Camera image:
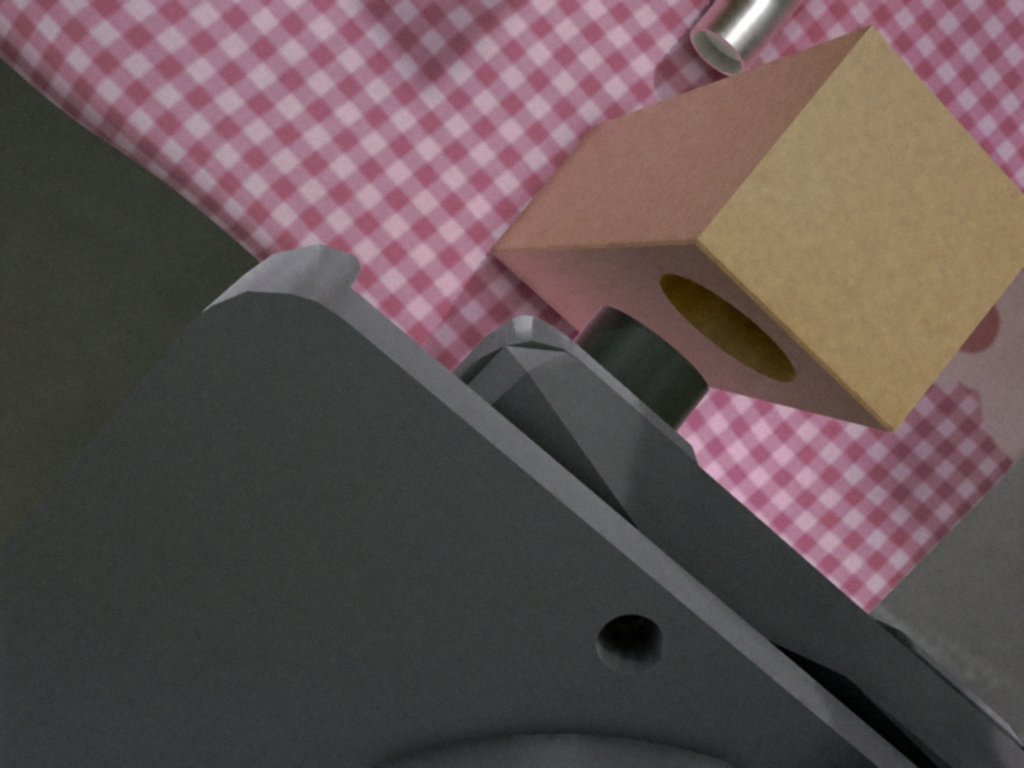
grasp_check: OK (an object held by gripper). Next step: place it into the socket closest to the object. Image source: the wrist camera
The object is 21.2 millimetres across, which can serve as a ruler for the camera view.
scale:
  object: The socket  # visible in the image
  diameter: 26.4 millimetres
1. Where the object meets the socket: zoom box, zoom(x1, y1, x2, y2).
zoom(600, 110, 910, 420)
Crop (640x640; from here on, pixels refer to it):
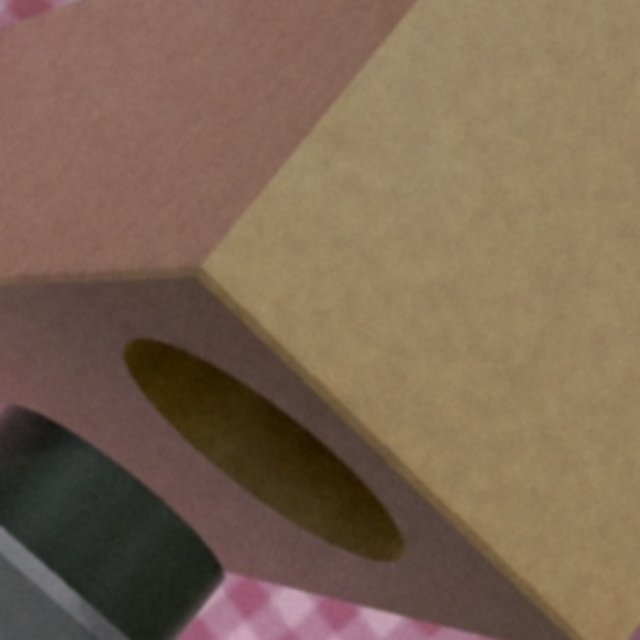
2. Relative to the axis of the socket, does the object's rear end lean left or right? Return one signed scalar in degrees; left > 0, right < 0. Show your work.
Leading end at (110, 494)
10 mm back along its center line: (28, 597)
If it were straight, that would be at (27, 597)
The difference has a component of 0.9 px right
At about 13.41 px/mm, that's 0.9 / 13.41 = 0.1 mm
Its rear end leans asin(0.1 / 10) = 1° that way, so its leading end points left
=> -1
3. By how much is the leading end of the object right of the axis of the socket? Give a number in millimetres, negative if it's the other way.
-6.7
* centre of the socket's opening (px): (260, 451)
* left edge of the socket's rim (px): (124, 344)
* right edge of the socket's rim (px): (399, 559)
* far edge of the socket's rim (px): (233, 480)
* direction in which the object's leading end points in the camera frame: [0.63, -0.77, 0.09]
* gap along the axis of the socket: 10.2 mm
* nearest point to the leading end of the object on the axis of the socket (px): (177, 554)
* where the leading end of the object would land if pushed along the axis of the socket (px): (194, 391)
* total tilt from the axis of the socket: 1 deg
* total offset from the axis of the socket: 7.1 mm
